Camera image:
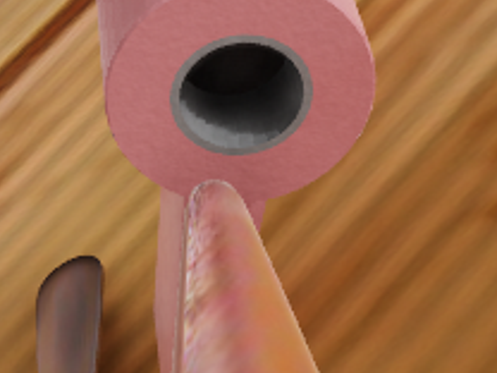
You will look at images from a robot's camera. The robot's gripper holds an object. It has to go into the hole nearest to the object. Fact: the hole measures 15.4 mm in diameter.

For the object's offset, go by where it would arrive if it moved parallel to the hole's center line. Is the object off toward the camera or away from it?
away
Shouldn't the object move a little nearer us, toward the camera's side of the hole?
Yes
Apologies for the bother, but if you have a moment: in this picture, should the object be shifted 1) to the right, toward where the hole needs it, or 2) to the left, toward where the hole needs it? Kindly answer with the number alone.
1
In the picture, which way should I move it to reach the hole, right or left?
right
